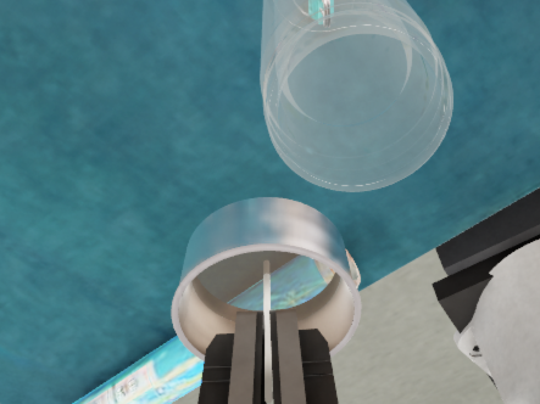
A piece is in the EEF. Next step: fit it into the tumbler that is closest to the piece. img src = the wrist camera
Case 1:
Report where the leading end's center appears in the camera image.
(266, 260)

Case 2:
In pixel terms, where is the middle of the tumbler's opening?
(360, 115)

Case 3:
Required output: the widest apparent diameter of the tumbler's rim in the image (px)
168 px

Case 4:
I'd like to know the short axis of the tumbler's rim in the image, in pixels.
146 px

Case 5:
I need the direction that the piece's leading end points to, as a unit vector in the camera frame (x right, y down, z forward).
[-0.06, -0.55, 0.83]

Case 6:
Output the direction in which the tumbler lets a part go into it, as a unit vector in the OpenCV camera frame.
[-0.04, -0.52, 0.85]

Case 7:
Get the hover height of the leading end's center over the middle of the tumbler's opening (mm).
36 mm

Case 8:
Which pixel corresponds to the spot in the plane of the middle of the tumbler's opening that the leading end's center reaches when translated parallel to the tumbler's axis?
(267, 193)

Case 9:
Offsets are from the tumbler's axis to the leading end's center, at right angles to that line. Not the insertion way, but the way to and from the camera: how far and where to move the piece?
26 mm closer to the camera

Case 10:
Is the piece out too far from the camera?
Yes

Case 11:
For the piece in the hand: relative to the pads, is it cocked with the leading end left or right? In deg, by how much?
0.0°

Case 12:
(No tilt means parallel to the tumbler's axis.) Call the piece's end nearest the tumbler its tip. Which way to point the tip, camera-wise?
Away from the camera.
